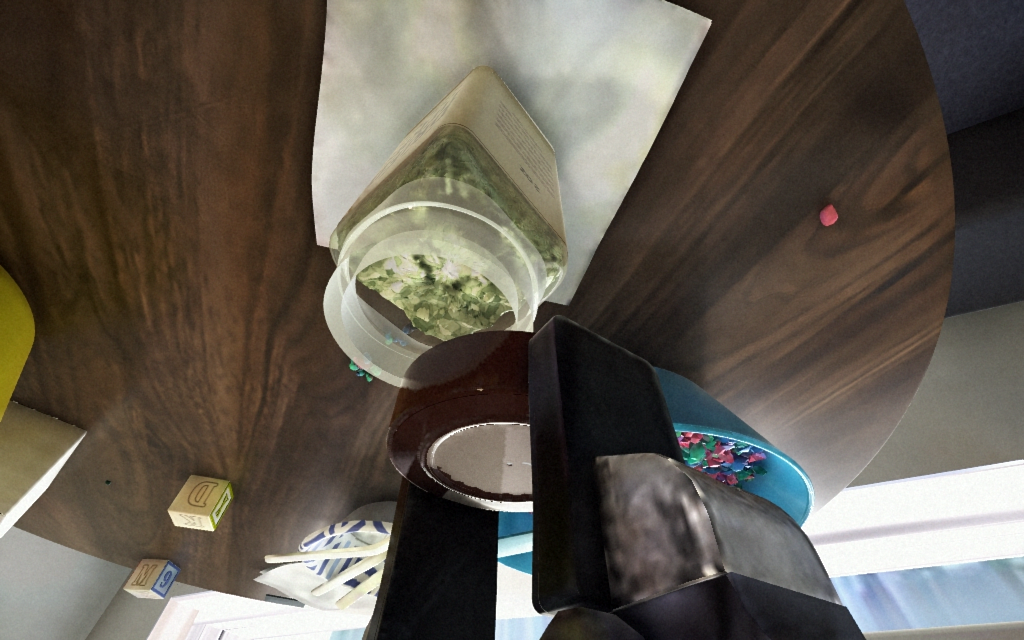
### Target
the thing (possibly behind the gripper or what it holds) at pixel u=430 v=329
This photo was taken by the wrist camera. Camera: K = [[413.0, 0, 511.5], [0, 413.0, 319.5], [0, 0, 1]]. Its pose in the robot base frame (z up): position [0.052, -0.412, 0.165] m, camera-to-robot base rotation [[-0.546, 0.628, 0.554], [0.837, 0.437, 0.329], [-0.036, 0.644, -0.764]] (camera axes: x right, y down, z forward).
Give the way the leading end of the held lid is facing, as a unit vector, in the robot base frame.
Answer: [-0.05, -0.03, -1.00]

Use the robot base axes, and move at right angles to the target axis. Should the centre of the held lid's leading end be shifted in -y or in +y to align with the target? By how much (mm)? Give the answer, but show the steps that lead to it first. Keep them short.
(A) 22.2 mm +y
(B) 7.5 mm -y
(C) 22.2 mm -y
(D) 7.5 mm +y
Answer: Move right ≈ -17.7 mm, along [-0.41, 0.91, 0.00]
Move away from the camera ≈ -14.9 mm, along [0.91, 0.41, 0.00]
y: -17.7 × 0.91 + -14.9 × 0.41 = -22.2 mm
Answer: C

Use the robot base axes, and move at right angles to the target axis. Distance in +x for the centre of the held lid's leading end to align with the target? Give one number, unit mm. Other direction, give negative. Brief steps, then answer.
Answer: Move right ≈ -17.7 mm, along [-0.41, 0.91, 0.00]
Move away from the camera ≈ -14.9 mm, along [0.91, 0.41, 0.00]
x: -17.7 × -0.41 + -14.9 × 0.91 = -6.3 mm
Answer: -6.3

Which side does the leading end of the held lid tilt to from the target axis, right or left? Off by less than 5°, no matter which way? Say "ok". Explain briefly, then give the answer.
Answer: Leading end at (512, 407)
10 mm back along its center line: (509, 452)
If it were straight, that would be at (510, 450)
The difference has a component of 0.1 px right
At about 5.38 px/mm, that's 0.1 / 5.38 = 0.0 mm
Its tail end leans asin(0.0 / 10) = 0° that way
Answer: ok

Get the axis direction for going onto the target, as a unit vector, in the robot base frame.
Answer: [0.00, 0.00, -1.00]

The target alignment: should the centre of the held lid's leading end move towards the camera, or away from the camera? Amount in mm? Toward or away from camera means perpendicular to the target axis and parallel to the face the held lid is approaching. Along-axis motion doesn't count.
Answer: 14.9 mm towards

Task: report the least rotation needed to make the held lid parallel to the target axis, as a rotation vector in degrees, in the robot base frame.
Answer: [1, -3, 0]

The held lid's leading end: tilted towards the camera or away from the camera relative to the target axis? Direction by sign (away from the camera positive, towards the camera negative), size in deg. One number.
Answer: -3
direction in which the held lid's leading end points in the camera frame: [0.04, -0.69, 0.73]
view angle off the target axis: 43°
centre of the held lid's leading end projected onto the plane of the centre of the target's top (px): (512, 393)
